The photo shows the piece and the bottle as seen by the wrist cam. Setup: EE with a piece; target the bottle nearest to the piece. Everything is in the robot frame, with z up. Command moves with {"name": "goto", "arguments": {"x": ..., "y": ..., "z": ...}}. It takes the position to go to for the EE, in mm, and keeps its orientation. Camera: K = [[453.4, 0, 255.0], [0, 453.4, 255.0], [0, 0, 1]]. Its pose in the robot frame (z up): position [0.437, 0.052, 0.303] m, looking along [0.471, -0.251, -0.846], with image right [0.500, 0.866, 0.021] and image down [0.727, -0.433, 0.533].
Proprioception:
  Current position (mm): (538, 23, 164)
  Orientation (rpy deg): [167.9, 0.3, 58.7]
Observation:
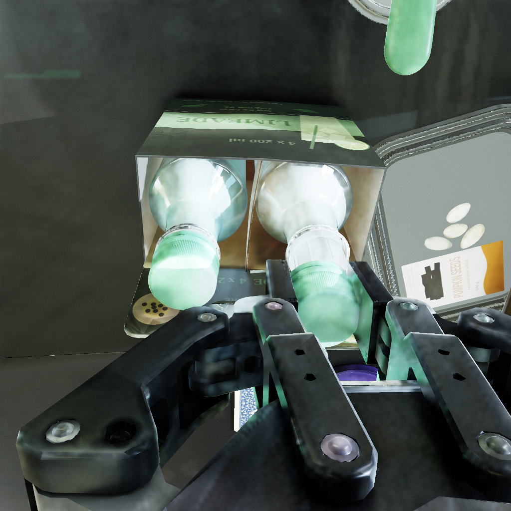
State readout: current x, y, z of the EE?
(538, 23, 164)
